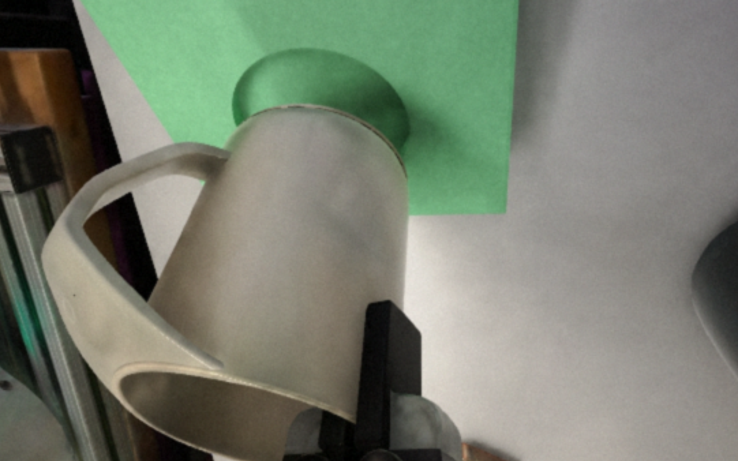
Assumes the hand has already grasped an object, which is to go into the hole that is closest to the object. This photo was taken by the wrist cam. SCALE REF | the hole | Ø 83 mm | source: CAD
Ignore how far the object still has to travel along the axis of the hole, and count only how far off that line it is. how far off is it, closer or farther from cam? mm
closer, 4 mm

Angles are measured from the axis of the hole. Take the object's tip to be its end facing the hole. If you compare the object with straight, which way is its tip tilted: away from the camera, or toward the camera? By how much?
Away from the camera, 2 degrees

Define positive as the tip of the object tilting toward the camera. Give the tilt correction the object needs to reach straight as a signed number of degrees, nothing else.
2

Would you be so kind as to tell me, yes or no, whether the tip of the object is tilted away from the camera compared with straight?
Yes

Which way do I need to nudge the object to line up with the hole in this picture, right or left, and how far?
Left, 4 mm

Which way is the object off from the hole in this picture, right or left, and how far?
Right, 4 mm
